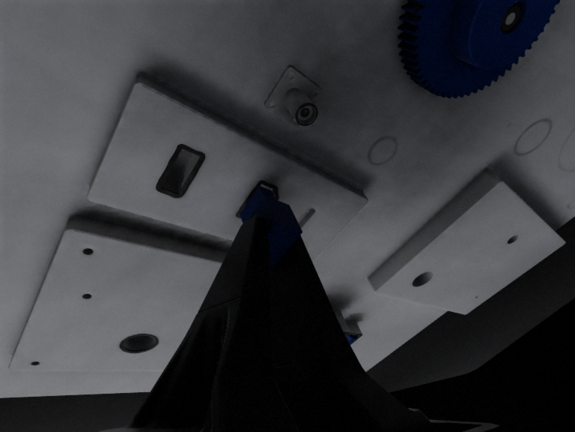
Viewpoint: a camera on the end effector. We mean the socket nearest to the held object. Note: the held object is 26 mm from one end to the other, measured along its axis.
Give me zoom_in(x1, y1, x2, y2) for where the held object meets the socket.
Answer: zoom_in(190, 150, 300, 260)
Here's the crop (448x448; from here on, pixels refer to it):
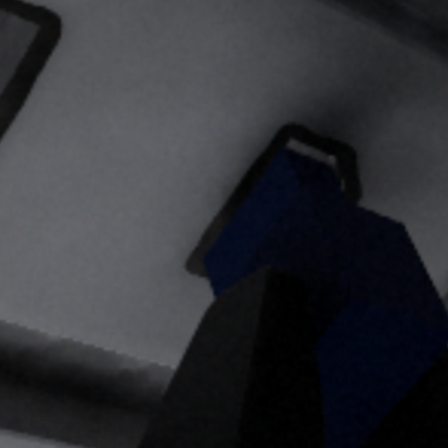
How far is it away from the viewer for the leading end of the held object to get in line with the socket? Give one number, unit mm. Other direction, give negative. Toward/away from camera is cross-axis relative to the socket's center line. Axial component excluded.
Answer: 4
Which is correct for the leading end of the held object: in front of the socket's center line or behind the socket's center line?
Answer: In front
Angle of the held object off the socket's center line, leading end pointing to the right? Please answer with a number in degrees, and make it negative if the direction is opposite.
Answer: -1
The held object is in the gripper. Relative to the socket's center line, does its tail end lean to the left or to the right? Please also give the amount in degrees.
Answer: Right, 1 degree
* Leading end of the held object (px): (273, 215)
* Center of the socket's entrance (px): (282, 216)
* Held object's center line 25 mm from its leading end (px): (338, 382)
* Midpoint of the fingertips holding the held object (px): (308, 304)
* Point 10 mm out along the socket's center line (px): (304, 275)
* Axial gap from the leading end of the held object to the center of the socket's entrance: 4 mm
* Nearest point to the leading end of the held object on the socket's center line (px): (290, 238)
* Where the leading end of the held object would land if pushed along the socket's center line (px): (265, 194)
